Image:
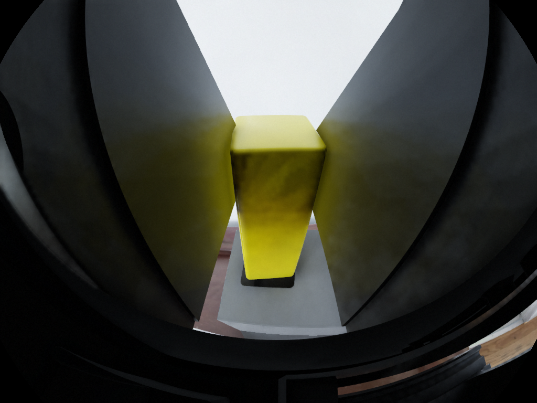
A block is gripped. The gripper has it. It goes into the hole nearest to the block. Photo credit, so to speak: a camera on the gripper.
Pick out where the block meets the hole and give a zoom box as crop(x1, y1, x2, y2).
crop(100, 110, 360, 370)
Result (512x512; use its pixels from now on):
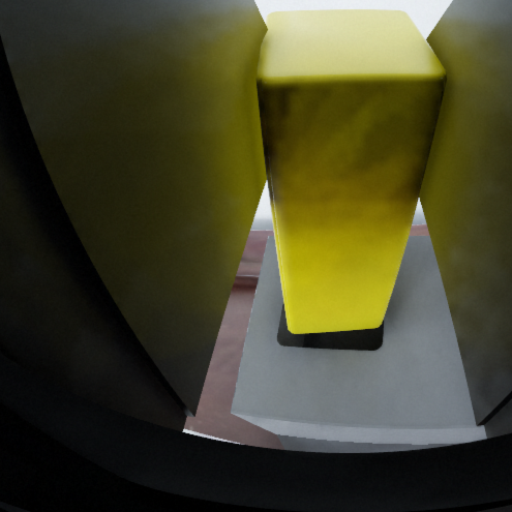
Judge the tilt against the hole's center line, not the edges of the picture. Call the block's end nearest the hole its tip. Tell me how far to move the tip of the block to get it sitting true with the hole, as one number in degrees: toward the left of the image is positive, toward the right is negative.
-11°
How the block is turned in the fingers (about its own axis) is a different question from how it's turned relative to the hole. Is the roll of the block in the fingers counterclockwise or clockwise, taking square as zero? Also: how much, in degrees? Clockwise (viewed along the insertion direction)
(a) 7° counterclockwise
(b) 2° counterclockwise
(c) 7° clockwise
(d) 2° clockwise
a
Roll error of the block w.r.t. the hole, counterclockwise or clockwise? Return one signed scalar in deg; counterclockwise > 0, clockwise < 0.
12
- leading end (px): [331, 291]
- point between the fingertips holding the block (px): [338, 93]
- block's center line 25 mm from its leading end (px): [334, 242]
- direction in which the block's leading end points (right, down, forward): [-0.03, 0.71, 0.70]
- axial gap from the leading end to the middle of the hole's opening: 5.8 mm
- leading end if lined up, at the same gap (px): [330, 291]
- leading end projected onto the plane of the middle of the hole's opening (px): [334, 299]
